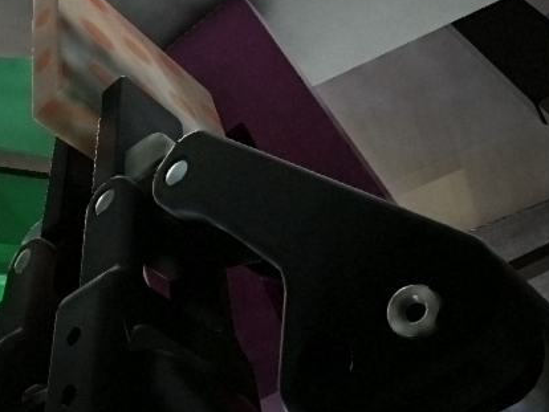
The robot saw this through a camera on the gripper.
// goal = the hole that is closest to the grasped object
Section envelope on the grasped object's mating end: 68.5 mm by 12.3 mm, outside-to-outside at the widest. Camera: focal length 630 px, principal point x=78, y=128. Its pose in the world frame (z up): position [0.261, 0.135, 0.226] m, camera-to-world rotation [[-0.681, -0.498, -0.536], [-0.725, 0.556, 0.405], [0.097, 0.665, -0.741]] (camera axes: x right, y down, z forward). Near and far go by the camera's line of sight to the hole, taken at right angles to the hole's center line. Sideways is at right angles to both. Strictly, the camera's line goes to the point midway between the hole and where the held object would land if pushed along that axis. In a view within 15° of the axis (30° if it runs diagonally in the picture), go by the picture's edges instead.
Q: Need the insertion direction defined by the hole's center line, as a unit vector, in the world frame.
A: [-1.00, 0.00, 0.00]

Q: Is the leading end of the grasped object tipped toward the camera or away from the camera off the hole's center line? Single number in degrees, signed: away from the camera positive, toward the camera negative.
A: -5

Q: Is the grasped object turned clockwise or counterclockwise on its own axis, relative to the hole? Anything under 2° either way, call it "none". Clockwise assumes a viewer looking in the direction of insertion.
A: clockwise

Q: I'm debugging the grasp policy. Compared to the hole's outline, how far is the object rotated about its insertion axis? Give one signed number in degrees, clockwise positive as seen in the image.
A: 3°

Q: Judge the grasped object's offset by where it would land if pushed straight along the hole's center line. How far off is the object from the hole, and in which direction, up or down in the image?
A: 2.7 mm up

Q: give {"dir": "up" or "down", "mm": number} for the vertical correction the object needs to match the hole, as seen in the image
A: {"dir": "down", "mm": 2.7}

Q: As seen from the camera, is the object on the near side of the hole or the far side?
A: far

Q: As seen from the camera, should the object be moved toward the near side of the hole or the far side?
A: near

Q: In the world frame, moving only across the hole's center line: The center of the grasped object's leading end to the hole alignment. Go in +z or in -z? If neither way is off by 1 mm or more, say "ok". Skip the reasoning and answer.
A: +z
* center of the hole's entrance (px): x=259, y=210
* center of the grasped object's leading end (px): x=219, y=166
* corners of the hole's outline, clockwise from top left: x=204, y=148, x=242, y=120, x=336, y=294, x=281, y=325
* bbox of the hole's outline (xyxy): [204, 120, 336, 325]
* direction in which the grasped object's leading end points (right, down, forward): [0.75, 0.49, 0.45]
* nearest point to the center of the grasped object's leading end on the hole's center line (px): x=239, y=193
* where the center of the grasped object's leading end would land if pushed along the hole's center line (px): x=239, y=182
